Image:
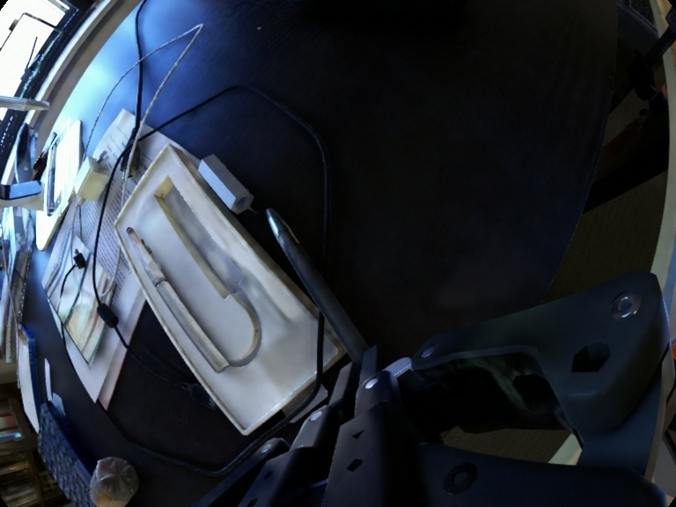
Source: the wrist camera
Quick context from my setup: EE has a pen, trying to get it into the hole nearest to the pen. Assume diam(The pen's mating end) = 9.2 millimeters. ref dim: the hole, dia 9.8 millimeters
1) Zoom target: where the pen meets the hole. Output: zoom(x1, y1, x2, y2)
zoom(220, 160, 320, 260)
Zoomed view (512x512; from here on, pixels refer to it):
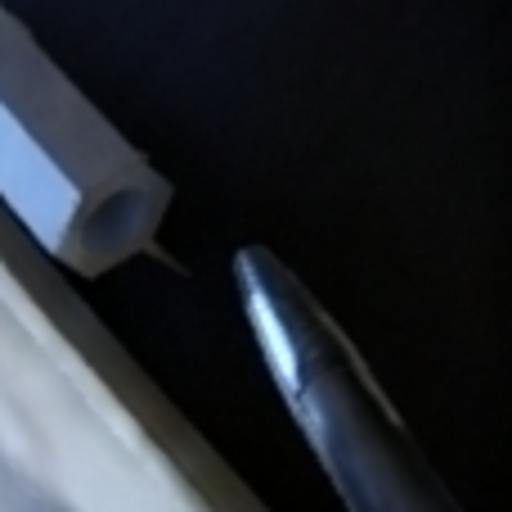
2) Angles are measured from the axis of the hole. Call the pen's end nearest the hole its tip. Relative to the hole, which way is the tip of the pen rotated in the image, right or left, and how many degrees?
Right, 10 degrees
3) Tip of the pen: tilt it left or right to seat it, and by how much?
Left by 10°
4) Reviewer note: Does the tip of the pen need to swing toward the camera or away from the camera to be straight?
The tip needs to swing 9° toward the camera.
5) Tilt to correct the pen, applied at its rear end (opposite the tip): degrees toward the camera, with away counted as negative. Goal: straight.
-9°
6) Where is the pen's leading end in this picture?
(250, 258)
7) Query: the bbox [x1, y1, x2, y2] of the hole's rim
[80, 187, 150, 255]
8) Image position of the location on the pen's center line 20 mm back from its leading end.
(327, 384)
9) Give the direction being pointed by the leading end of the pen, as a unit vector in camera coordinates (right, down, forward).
[-0.53, -0.74, 0.41]
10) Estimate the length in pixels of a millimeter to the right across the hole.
8.6
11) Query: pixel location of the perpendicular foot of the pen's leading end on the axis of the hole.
(193, 308)
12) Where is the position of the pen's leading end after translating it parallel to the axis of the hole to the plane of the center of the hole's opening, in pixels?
(171, 174)
